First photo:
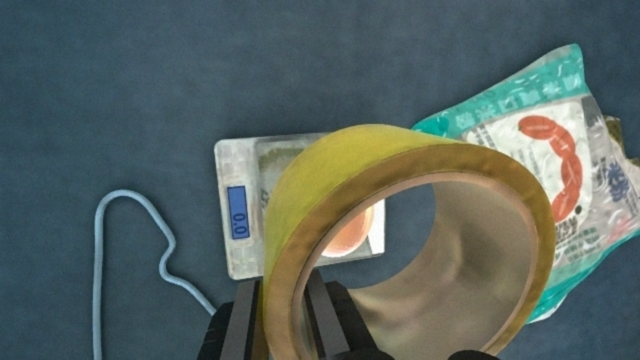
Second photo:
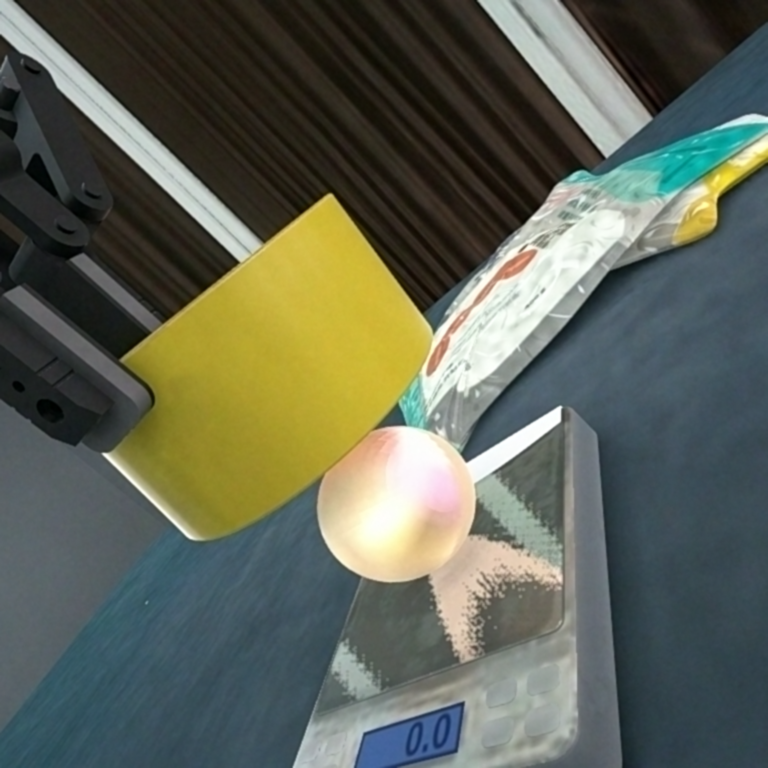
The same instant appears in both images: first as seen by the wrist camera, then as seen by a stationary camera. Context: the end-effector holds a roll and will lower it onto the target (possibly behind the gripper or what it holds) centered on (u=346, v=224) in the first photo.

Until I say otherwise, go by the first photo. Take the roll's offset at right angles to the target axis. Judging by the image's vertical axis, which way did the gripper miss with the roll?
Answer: Up
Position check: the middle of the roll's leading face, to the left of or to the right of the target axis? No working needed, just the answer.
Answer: right
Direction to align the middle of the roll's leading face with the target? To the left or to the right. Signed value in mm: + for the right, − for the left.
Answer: -5.4
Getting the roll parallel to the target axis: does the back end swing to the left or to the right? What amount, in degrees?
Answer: 0 deg
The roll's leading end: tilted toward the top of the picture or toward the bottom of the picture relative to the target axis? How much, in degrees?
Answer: up, 9 deg
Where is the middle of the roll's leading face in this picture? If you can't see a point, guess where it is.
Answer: (364, 224)
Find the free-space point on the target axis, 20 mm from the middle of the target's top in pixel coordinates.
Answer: (358, 237)
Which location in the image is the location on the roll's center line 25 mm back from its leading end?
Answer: (386, 251)
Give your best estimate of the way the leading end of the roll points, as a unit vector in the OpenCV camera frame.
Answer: [-0.20, -0.31, 0.93]
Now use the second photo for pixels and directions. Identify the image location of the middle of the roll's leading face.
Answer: (307, 421)
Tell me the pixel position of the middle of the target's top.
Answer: (343, 454)
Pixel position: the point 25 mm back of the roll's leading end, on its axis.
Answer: (257, 364)
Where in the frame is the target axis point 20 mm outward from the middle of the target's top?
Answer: (297, 413)
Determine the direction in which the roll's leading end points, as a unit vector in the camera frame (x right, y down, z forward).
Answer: [0.60, 0.75, 0.29]
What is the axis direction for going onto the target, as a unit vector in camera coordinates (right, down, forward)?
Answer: [0.71, 0.67, 0.20]
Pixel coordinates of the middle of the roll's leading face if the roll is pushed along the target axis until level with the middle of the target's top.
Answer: (340, 450)
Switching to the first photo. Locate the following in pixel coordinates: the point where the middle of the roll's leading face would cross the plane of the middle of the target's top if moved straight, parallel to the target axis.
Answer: (355, 215)
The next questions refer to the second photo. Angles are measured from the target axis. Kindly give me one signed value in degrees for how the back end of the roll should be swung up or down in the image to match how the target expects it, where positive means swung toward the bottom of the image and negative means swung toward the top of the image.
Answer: +7°
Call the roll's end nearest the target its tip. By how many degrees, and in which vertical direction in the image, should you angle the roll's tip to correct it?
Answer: 7° up
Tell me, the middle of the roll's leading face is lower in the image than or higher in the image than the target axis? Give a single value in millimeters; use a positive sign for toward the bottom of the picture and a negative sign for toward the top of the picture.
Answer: -0.3
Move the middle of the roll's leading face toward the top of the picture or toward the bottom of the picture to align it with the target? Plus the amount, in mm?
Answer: down, 0.3 mm
